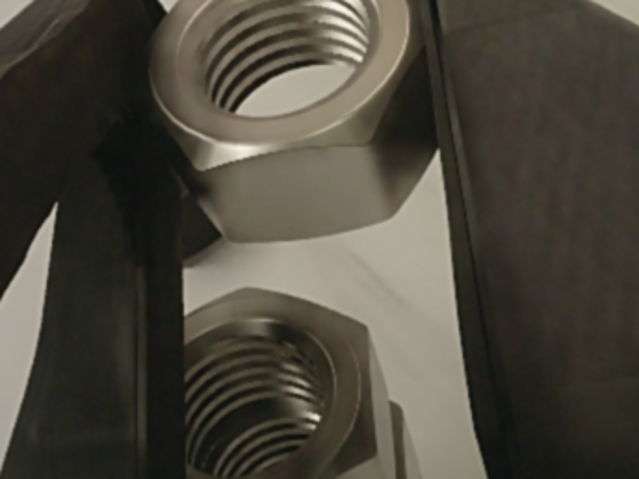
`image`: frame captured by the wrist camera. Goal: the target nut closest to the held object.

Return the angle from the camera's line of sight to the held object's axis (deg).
43

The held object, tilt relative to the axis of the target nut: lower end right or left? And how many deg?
1° right

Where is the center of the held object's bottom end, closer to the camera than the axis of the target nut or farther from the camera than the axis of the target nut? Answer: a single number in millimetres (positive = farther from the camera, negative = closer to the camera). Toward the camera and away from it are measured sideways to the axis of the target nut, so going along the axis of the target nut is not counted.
11

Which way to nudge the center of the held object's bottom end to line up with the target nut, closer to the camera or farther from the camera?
closer

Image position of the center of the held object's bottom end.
[310, 133]

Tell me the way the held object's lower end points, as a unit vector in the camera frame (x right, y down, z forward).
[0.28, 0.69, 0.67]

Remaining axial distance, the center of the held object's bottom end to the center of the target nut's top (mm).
16 mm

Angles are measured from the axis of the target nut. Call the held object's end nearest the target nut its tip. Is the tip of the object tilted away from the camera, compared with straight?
Yes

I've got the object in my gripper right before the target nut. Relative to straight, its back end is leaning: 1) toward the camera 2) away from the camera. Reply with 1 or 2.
1

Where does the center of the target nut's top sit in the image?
[237, 393]

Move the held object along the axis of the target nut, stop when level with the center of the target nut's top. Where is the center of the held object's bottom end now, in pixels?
[349, 253]

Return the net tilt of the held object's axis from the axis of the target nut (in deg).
5
